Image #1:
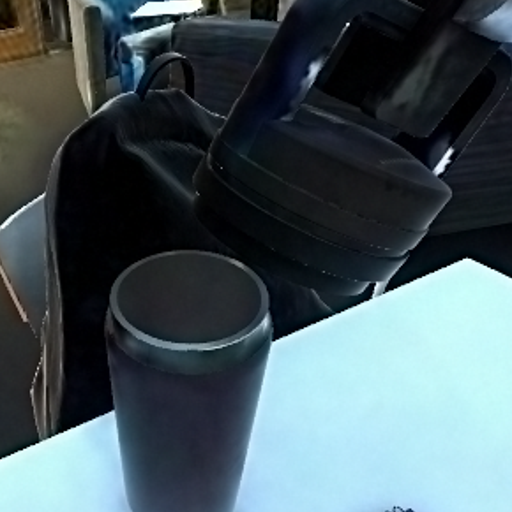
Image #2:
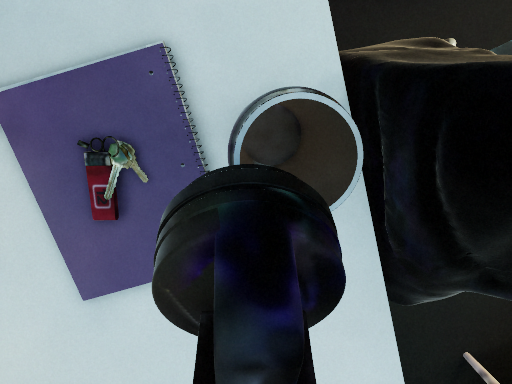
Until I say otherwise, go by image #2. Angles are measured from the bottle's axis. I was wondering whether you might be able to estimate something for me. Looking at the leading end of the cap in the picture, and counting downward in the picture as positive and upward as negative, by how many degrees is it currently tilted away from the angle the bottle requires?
-25°

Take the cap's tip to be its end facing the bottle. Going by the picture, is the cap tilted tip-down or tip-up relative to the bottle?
tip-up

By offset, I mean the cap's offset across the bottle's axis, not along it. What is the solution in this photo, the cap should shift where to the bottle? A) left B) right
B

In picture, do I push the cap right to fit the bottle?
Yes

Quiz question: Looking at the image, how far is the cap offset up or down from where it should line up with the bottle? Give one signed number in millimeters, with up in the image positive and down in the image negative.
-23.6 mm

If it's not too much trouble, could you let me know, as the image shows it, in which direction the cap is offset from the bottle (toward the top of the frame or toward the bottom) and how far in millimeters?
Toward the bottom of the frame, 23.6 mm
